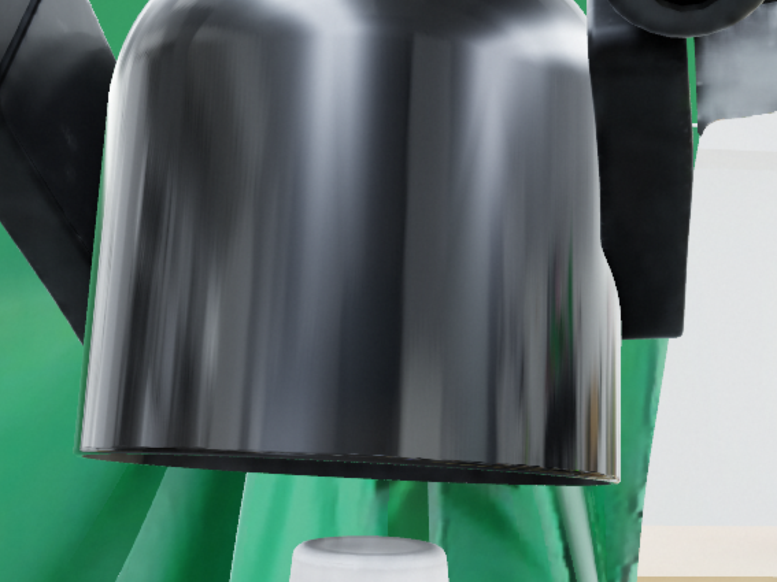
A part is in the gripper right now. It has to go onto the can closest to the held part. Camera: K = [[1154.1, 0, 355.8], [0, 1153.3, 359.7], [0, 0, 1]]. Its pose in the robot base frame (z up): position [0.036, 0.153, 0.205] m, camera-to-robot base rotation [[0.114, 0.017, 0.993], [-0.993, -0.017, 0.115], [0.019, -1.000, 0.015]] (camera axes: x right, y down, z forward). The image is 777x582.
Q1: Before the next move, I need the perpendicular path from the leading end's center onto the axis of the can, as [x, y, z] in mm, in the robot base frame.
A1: [2.2, -2.3, 0.0]

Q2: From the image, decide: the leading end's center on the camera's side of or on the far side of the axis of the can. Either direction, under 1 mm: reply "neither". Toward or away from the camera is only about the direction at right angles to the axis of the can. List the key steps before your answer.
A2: Leading end at (346, 471), can at (370, 544)
Gap along the axis ≈ 7.5 mm
Pushed straight on, it lands at (345, 547)
Its miss has a component of 2.8 px towards the camera
Scale that way ≈ 1.45 px/mm
Offset = 2.8 / 1.45 = 1.9 mm
Final answer: camera's side

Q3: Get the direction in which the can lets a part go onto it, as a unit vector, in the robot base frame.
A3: [0.00, 0.00, -1.00]

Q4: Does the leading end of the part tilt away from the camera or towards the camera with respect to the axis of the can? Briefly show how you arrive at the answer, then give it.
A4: If it were straight, the part would be seen about 85° from end-on
It's seen about 92° from end-on
Its top leans 92 - 85 = 7° away from the camera, so its leading end points towards the camera
Final answer: towards

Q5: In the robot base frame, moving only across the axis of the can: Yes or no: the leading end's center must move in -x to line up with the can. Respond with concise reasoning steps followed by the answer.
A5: Move right ≈ 2.5 mm, along [0.11, -0.99, 0.00]
Move away from the camera ≈ 1.9 mm, along [0.99, 0.11, 0.00]
x: 2.5 × 0.11 + 1.9 × 0.99 = 2.2 mm
Final answer: no

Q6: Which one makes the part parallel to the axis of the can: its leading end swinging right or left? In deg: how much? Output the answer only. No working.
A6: right, 2 degrees

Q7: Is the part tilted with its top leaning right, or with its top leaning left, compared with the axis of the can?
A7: right

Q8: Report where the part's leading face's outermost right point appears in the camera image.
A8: (613, 485)

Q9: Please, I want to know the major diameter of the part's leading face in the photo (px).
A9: 548 px

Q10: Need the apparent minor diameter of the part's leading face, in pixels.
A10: 16 px

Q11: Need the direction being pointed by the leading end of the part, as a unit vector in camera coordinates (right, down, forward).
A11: [-0.05, 0.99, -0.13]

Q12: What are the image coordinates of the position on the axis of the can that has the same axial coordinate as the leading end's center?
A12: (371, 470)

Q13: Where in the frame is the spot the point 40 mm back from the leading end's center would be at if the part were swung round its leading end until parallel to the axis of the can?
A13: (354, 73)

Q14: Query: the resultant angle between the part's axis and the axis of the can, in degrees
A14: 7 degrees
